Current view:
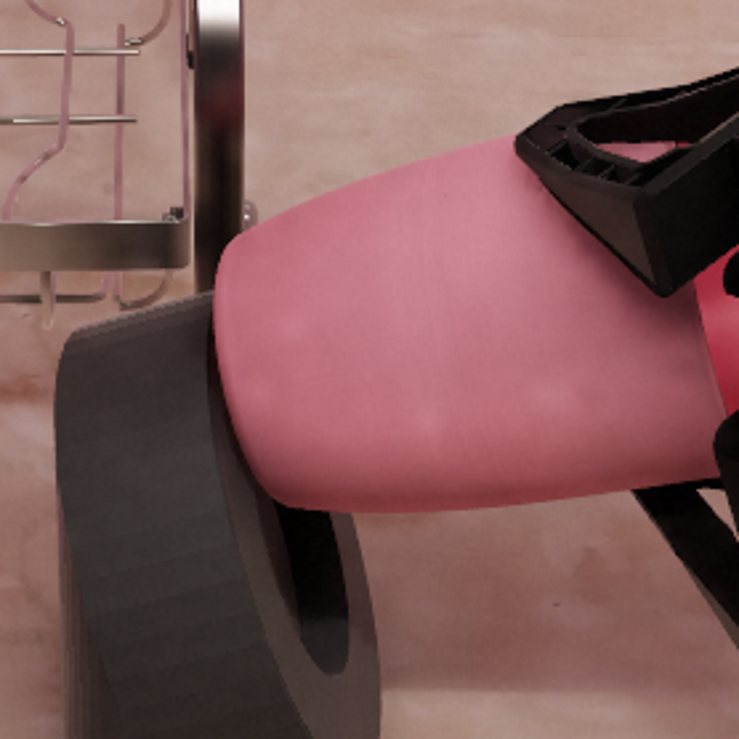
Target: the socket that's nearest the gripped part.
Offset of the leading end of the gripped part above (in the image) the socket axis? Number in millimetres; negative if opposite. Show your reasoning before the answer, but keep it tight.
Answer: Leading end at [254, 373], socket at [299, 532]
Gap along the axis ≈ 3.6 mm
Pushed straight in, it lands at [238, 378]
Its miss has a component of 164.8 px toward the top of the picture
Scale that way ≈ 4.7 px/mm
Offset = 164.8 / 4.7 = 35.1 mm
Answer: 35.1

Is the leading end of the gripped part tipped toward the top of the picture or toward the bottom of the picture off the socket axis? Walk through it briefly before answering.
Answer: Leading end at [254, 373]
50 mm back along its center line: [482, 328]
If it were straight, that would be at [480, 312]
The difference has a component of 16.6 px toward the bottom of the picture
At about 4.83 px/mm, that's 16.6 / 4.83 = 3.4 mm
Its tail end leans asin(3.4 / 50) = 4° that way, so its leading end points toward the top of the picture
Answer: up

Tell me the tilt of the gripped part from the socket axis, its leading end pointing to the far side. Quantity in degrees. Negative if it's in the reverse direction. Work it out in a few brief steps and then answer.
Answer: If it were straight, the gripped part would be seen about 76° from end-on
It's seen about 74° from end-on
Its tail end leans 76 - 74 = 2° to the near side, so its leading end points to the far side
Answer: 2

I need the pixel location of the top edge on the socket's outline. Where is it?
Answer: [260, 387]

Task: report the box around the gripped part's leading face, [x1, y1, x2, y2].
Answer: [208, 243, 297, 503]

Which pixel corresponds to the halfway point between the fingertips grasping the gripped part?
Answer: [597, 297]

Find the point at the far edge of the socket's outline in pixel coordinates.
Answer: [331, 520]

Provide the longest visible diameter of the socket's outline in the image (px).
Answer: 300

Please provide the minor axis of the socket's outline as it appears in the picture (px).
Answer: 70

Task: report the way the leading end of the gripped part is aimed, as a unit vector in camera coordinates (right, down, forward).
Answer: [-0.95, 0.17, 0.27]

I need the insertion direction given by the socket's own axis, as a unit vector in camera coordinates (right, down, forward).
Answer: [-0.94, 0.24, 0.23]
